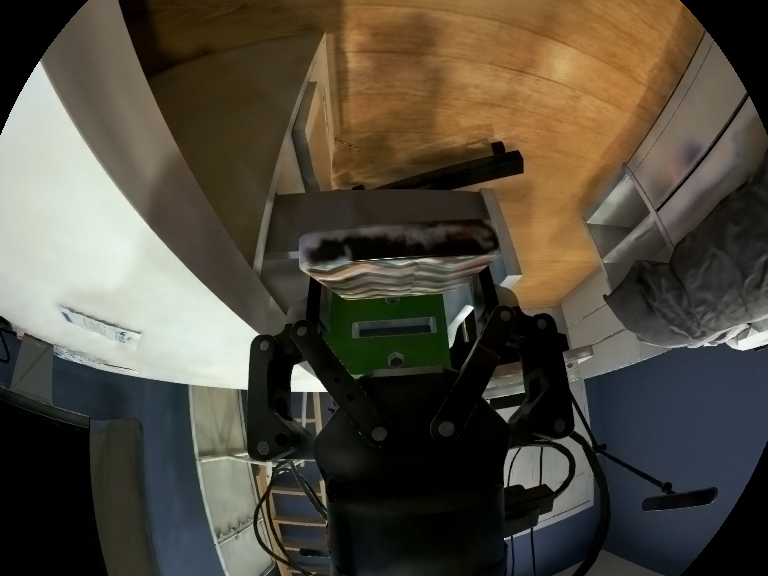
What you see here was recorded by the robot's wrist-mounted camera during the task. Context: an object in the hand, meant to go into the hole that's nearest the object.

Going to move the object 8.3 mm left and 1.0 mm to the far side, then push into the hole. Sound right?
No. Swing the object's rear end 16° to the far side, pivoting on its leading end. Then make that move, and guide it straight in.
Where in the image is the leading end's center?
[399, 287]
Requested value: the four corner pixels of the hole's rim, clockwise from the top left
[355, 322], [432, 317], [433, 332], [355, 337]
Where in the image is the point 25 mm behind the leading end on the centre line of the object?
[399, 280]
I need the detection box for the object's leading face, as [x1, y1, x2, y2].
[347, 273, 451, 300]
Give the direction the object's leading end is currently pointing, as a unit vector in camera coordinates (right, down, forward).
[0.05, 0.16, 0.99]
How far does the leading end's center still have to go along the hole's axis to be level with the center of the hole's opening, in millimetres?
Can't tell exactly at this size: probably 84 to 116 mm. A closer look would help.
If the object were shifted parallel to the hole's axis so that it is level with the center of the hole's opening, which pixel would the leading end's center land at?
[401, 327]
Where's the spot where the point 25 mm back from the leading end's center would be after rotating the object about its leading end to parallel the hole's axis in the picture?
[398, 270]
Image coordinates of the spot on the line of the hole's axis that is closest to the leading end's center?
[387, 287]
